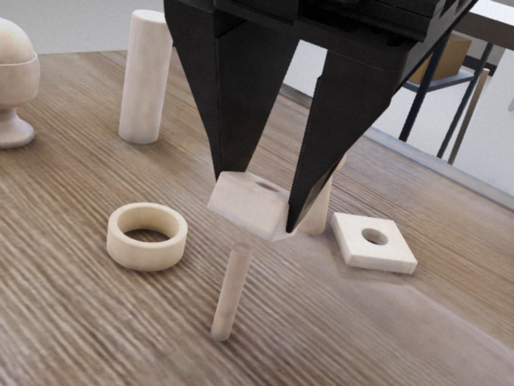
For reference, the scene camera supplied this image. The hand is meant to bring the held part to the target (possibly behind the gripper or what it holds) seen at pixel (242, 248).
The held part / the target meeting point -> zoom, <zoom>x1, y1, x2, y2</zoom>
<zoom>160, 130, 330, 300</zoom>
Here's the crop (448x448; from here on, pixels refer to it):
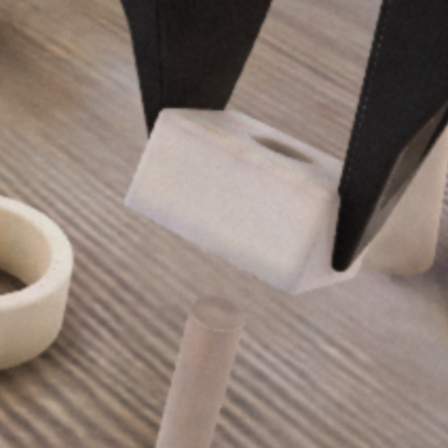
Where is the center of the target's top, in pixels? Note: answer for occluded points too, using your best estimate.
(218, 311)
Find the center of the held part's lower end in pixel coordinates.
(241, 242)
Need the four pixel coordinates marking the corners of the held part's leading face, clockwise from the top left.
(117, 203), (201, 196), (357, 277), (290, 297)
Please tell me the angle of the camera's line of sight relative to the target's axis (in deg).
54
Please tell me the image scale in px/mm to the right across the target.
6.5
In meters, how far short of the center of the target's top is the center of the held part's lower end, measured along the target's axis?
0.0114 m
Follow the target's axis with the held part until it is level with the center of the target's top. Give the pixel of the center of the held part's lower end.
(226, 301)
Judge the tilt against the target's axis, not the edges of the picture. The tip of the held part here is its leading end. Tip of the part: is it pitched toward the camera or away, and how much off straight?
Toward, 19°
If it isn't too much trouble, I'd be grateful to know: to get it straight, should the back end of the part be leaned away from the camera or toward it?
Toward
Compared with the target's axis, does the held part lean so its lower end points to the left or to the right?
Left
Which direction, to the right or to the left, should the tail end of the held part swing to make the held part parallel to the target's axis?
Left
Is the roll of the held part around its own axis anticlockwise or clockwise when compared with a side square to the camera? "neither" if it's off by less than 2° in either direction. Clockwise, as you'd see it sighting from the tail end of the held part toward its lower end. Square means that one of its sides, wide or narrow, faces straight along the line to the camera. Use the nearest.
Clockwise
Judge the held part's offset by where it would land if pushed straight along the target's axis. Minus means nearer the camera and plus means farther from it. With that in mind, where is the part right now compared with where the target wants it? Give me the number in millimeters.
+3.2 mm
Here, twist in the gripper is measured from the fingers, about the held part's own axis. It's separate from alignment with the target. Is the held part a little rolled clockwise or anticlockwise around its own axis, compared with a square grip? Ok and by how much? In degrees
0°
